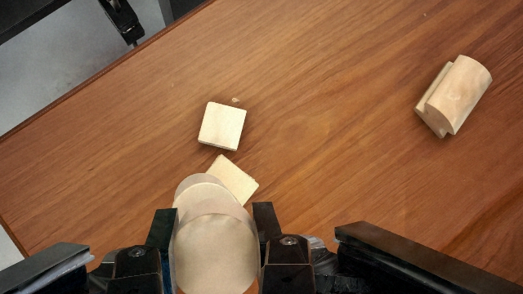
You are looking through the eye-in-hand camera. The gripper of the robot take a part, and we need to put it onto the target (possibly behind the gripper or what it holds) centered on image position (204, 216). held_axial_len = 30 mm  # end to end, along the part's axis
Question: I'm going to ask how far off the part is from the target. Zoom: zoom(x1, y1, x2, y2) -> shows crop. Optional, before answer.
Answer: zoom(100, 94, 300, 294)
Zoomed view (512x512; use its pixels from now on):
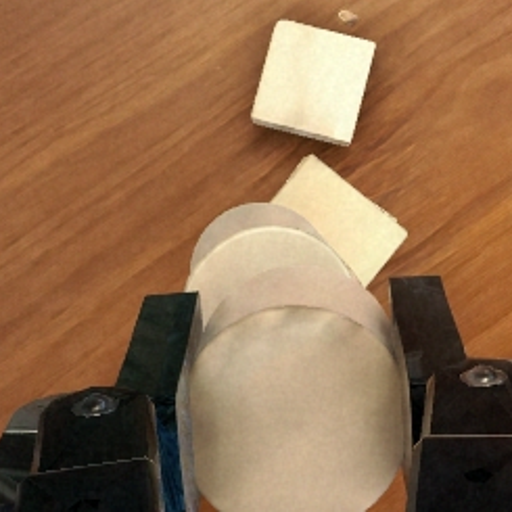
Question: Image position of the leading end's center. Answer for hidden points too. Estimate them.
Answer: (299, 362)
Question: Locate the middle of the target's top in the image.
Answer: (269, 313)
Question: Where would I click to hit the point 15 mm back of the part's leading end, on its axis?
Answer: (298, 389)
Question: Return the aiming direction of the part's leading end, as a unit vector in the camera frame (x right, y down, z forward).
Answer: [-0.08, -0.07, 0.99]
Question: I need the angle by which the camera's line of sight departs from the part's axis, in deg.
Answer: 14
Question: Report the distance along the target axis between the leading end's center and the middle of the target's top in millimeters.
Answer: Unclear when looking along the axis: roughly 13 to 36 mm. A side view would settle it.
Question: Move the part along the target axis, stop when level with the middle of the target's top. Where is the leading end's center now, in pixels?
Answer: (298, 352)
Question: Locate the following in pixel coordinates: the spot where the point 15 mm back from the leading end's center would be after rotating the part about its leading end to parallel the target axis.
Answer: (299, 371)
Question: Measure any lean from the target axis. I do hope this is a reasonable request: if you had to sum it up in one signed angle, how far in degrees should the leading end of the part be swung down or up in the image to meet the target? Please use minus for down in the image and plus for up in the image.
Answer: -9°
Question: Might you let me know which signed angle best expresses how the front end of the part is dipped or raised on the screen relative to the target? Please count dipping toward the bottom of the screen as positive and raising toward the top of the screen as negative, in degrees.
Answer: -9°
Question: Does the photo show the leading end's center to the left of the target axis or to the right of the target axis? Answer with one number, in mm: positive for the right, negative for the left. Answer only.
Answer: 5
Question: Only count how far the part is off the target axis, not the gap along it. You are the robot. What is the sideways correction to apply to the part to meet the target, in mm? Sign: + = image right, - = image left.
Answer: -5 mm
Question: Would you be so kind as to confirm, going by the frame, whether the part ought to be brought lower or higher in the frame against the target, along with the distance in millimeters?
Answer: Higher, 6 mm
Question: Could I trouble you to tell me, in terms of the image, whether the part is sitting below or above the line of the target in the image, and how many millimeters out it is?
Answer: Below, 6 mm
